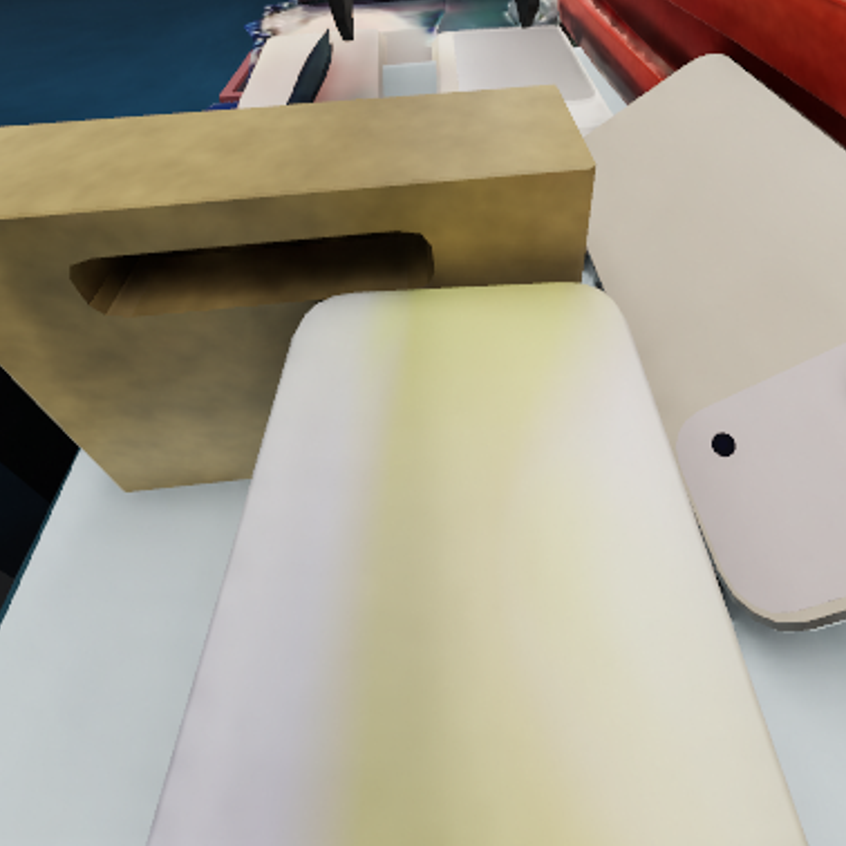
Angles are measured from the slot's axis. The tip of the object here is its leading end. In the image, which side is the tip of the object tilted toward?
Right

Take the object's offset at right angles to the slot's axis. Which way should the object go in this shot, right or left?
It should go left.
